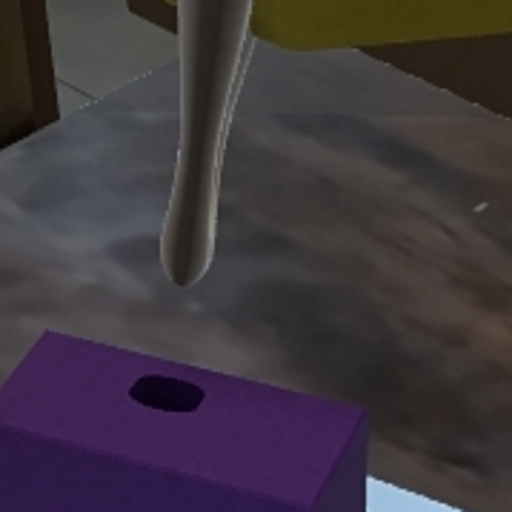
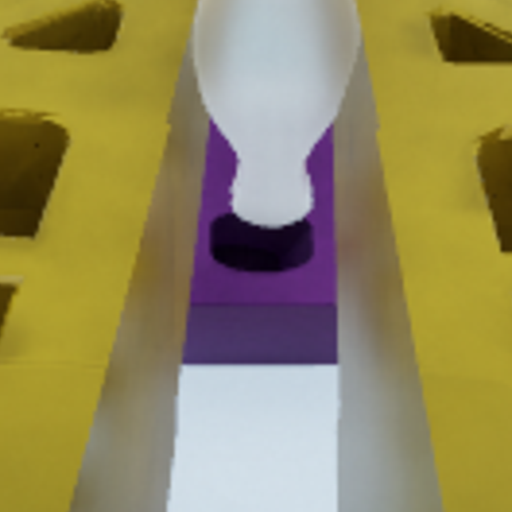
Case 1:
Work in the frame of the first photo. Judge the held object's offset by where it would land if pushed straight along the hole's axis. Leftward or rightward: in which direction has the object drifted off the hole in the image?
Rightward

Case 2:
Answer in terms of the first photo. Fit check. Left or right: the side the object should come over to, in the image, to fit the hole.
Left

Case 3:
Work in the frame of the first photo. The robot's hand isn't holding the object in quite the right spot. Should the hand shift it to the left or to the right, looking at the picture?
It should shift it to the left.

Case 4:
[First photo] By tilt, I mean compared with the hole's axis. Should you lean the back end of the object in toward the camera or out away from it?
away

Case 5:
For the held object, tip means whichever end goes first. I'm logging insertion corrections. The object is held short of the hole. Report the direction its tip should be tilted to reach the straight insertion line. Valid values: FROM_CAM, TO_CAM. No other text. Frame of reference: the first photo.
TO_CAM

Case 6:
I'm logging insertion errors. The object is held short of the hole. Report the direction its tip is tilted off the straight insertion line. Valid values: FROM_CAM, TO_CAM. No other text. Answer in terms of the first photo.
FROM_CAM

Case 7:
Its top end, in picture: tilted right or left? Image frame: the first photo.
right

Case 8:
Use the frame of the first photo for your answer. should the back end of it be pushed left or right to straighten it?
left
